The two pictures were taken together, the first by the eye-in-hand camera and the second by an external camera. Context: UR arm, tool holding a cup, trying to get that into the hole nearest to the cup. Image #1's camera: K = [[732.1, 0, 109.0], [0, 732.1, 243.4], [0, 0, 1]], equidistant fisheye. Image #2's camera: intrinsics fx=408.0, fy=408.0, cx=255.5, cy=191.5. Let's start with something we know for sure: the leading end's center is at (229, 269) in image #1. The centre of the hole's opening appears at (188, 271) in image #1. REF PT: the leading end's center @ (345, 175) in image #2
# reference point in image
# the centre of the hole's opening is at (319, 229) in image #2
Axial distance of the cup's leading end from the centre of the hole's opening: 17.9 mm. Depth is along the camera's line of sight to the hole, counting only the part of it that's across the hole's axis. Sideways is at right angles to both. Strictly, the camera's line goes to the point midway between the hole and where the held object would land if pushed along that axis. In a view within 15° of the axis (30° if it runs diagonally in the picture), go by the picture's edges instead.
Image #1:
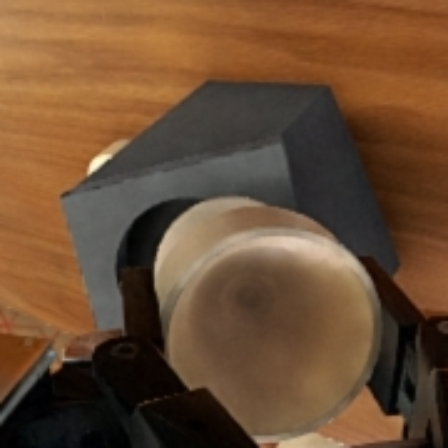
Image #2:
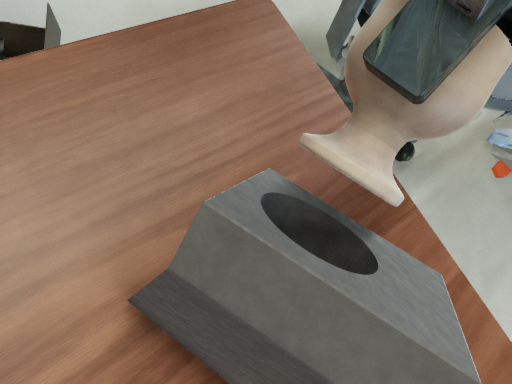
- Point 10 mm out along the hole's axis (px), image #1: (186, 280)
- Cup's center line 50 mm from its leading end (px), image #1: (265, 328)
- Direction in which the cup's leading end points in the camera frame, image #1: [0.01, -0.21, 0.98]
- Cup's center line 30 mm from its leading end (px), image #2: (395, 101)
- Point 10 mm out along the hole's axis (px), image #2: (335, 205)
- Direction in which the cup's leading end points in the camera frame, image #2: [-0.54, 0.83, 0.14]
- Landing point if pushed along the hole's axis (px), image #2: (319, 216)
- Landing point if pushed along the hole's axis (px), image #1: (231, 254)
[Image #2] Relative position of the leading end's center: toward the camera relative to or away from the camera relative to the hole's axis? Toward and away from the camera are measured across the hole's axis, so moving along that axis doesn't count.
Away
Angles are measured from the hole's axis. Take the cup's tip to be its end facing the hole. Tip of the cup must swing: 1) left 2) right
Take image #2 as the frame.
2
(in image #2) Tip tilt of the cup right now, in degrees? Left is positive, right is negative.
+2°
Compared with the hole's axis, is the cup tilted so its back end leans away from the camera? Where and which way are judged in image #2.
Yes
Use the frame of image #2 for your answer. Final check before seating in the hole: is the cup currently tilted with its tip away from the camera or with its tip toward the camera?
It is tilted with its tip 10° toward the camera.
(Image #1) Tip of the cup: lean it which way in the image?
Right
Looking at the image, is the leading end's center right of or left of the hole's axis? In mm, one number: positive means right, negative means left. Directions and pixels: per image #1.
12.4
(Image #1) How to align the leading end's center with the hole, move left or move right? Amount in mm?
Left, 12.4 mm
